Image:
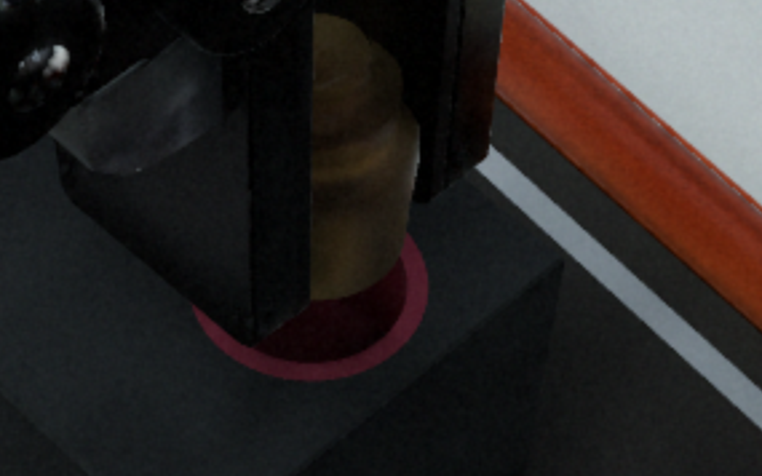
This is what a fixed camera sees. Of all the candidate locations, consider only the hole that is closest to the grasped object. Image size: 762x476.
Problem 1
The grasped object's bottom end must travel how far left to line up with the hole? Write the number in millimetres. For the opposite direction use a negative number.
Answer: 0.5
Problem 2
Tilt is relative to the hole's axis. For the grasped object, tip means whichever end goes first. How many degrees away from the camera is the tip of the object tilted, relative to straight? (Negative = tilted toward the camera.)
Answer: 2°
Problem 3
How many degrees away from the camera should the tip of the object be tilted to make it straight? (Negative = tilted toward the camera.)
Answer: -2°
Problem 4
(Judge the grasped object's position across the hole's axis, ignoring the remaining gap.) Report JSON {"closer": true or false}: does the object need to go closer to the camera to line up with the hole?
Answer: {"closer": false}
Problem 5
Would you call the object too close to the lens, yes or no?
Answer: Yes
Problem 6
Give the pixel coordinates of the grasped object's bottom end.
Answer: (318, 232)
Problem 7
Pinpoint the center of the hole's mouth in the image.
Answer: (310, 282)
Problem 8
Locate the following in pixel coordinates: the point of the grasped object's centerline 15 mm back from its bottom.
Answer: (319, 120)
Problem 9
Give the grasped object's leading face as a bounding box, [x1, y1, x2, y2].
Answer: [229, 163, 405, 304]
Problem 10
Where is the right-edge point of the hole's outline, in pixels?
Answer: (407, 286)
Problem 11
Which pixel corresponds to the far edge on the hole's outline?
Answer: (313, 206)
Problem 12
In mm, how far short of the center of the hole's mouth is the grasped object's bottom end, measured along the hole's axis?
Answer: 11.6 mm
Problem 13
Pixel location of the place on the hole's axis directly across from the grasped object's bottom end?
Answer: (313, 201)
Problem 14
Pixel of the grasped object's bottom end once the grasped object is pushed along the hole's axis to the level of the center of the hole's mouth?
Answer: (315, 312)
